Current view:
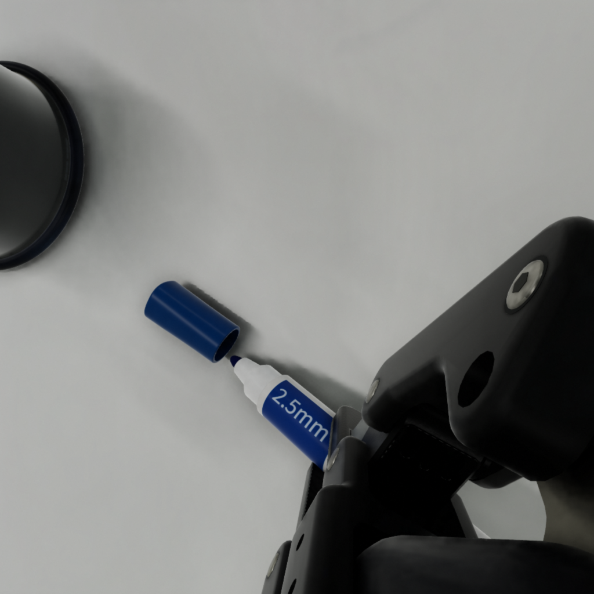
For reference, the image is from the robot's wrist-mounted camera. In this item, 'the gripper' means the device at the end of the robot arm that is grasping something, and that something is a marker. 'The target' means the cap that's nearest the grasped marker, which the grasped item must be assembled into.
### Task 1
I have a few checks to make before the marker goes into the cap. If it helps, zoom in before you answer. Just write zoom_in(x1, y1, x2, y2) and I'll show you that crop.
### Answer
zoom_in(170, 310, 280, 420)
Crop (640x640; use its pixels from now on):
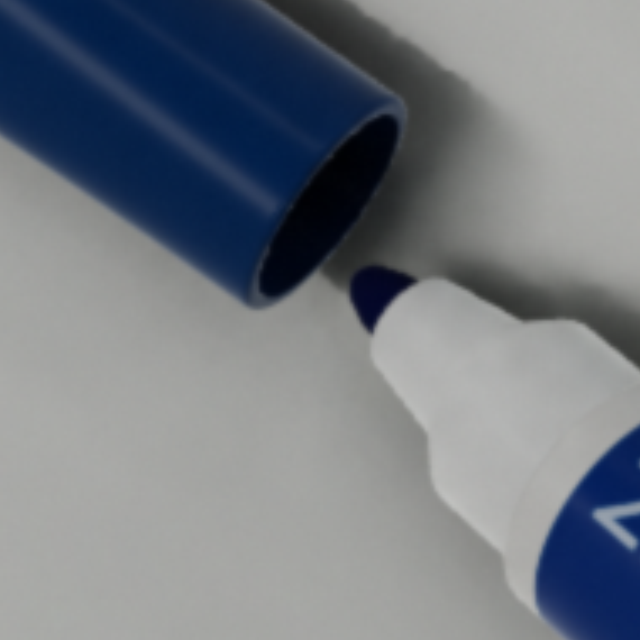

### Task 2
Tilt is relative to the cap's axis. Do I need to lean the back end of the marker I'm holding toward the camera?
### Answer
No.

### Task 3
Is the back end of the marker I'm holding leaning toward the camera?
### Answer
Yes.

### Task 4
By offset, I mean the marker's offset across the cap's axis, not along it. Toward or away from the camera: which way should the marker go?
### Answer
Toward the camera
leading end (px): (356,275)
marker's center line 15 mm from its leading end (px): (507,405)
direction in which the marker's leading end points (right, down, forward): [-0.69, -0.44, 0.58]
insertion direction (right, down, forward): [-0.82, -0.54, 0.20]
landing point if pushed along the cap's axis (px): (311,242)
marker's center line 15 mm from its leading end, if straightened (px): (547,410)
